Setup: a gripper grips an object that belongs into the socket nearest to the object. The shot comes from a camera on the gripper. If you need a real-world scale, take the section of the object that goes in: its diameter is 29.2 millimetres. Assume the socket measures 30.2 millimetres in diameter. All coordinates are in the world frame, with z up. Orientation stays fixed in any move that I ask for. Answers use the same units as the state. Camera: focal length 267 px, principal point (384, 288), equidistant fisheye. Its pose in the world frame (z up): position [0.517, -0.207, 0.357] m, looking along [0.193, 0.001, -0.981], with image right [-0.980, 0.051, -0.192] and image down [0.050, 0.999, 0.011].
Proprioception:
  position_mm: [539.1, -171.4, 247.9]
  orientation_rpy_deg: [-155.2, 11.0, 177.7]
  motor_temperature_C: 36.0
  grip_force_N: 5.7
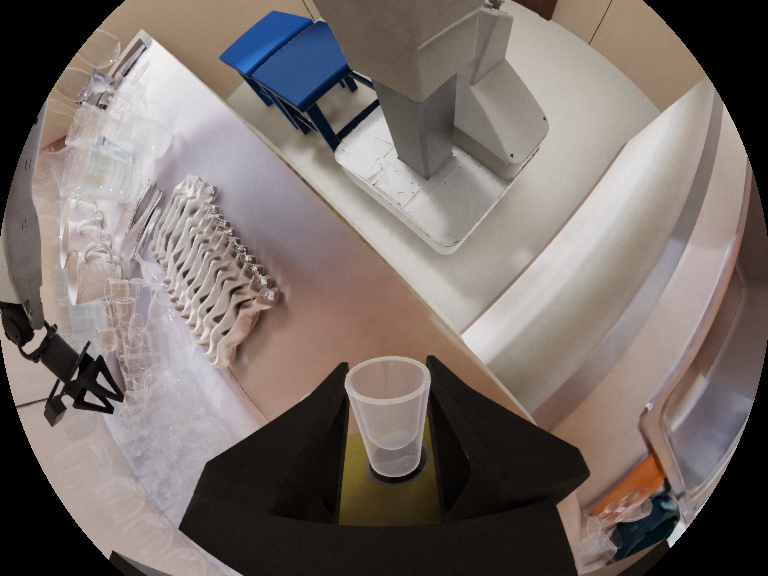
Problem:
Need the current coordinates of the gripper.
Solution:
[539.1, -171.4, 247.9]

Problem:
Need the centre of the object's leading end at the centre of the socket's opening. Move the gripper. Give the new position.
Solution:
[538.7, -167.0, 242.8]

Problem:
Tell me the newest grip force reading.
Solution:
5.7 N

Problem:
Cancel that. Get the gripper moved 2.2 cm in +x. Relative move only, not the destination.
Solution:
[22.0, 0.0, 0.0]
